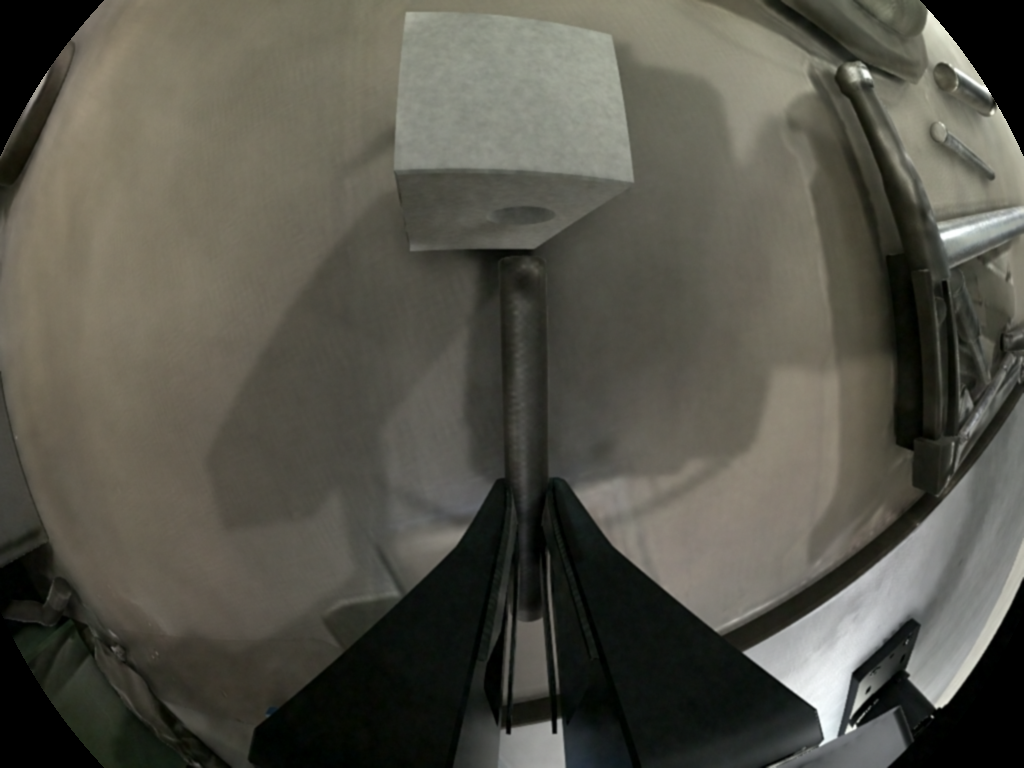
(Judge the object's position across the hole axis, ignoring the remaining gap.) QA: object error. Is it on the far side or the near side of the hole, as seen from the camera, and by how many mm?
Far side, 4.3 mm

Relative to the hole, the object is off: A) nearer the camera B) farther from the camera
B

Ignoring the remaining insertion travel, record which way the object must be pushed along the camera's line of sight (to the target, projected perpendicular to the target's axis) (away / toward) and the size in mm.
Toward, 4.3 mm
